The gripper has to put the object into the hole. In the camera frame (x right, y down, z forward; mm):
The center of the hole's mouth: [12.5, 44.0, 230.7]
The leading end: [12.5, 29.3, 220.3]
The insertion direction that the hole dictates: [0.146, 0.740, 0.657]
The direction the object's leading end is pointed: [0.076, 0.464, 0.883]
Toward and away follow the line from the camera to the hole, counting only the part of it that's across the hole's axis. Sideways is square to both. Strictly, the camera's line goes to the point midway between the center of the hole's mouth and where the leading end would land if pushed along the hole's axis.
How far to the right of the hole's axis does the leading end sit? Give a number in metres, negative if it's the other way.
0.003

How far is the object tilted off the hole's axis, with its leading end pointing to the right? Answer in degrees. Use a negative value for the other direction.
-2

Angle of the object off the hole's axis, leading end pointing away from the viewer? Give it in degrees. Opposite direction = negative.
21
